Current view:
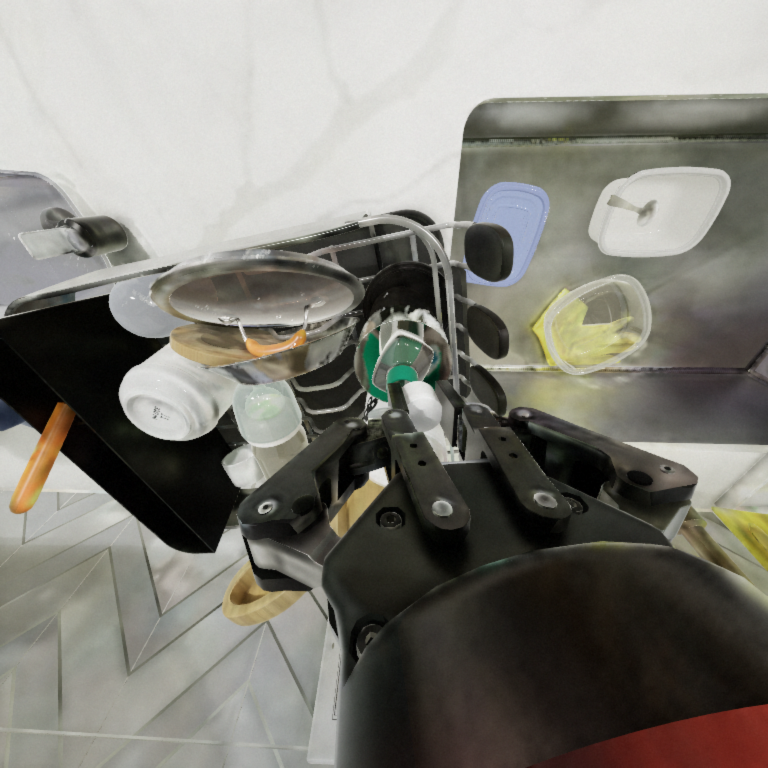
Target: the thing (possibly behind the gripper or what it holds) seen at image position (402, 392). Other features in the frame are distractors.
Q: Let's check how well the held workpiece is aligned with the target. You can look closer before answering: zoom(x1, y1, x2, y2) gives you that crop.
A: zoom(370, 350, 470, 450)
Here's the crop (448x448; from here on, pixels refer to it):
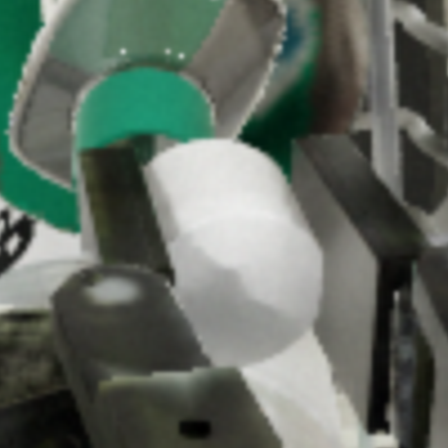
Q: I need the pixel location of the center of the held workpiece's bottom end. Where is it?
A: x=204, y=217
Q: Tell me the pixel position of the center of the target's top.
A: x=146, y=191
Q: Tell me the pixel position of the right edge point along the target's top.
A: x=221, y=187
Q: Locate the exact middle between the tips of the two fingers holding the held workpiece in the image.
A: x=208, y=223
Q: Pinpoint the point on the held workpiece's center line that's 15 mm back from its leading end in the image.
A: x=229, y=280
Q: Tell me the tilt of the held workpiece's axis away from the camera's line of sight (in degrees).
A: 33.3°
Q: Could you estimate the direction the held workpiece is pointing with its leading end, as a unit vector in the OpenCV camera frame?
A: [-0.10, -0.47, 0.88]
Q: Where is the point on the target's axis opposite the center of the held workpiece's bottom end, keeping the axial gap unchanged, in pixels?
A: x=146, y=220
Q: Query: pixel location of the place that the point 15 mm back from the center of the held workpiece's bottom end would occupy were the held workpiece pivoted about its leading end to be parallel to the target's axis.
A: x=210, y=291
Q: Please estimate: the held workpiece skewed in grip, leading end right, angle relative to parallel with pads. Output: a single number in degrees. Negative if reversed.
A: -0.8
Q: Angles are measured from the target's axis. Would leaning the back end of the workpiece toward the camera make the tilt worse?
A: Yes
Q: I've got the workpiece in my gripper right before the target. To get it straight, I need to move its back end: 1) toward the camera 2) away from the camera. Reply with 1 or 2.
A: 2
